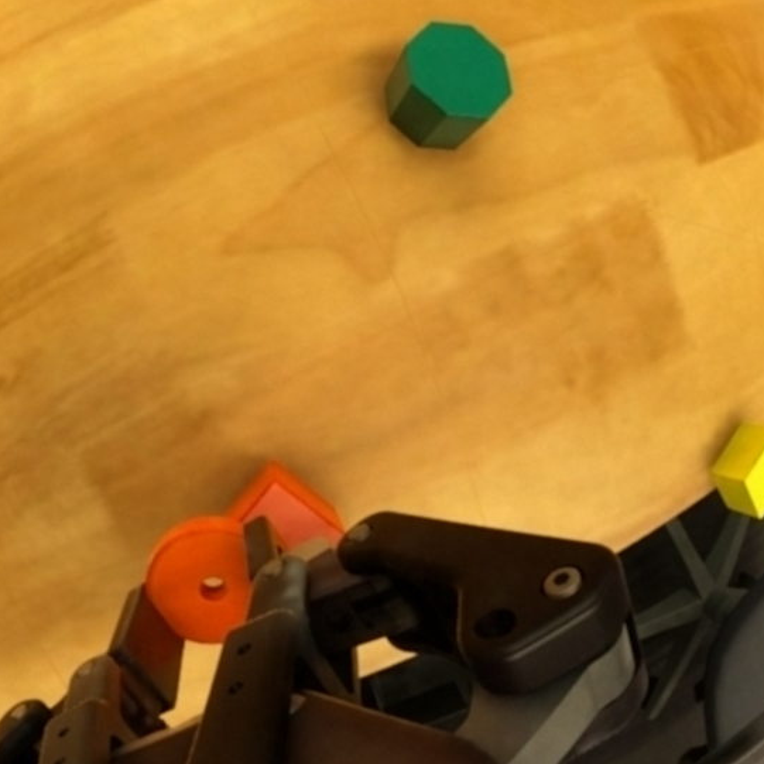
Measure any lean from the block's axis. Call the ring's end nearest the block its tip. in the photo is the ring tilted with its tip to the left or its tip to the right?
left

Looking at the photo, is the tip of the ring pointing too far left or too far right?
It's pointing too far left.

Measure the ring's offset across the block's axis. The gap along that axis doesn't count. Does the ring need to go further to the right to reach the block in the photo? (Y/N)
Y

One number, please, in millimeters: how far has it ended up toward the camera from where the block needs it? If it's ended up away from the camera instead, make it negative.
-1.7 mm

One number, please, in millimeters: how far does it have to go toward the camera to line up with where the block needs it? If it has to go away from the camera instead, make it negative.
+1.7 mm

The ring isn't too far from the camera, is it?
Yes, it is.
